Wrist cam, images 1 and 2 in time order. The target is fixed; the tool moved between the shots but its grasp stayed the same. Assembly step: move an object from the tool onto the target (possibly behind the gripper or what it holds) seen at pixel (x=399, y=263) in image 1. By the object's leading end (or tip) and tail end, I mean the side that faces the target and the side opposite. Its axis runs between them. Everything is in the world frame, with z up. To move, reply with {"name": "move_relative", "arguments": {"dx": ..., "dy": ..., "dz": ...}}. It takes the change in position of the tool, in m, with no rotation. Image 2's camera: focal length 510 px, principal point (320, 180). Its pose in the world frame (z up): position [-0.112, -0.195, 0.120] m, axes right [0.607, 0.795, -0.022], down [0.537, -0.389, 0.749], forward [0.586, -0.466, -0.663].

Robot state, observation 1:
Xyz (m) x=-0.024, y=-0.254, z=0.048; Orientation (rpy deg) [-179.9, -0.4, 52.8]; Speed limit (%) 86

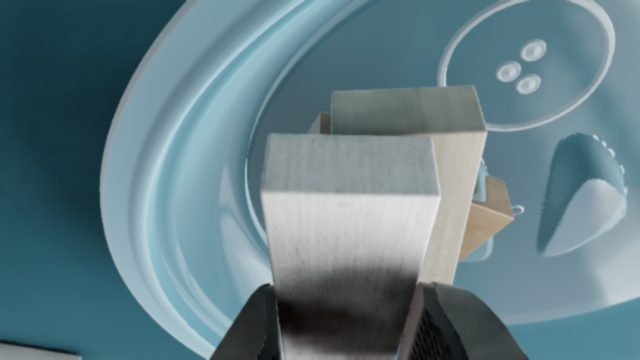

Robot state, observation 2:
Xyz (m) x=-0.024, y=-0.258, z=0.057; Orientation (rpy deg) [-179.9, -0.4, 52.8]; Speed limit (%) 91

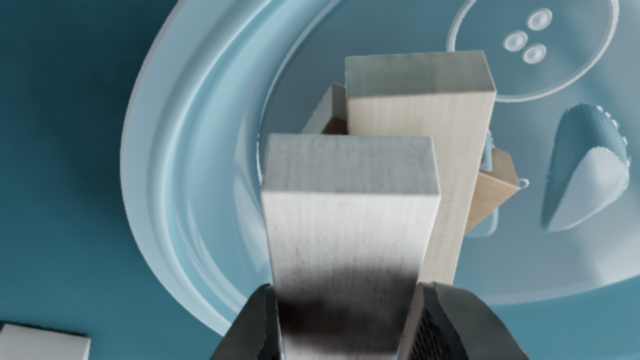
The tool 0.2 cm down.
{"name": "move_relative", "arguments": {"dx": 0.000, "dy": 0.000, "dz": -0.002}}
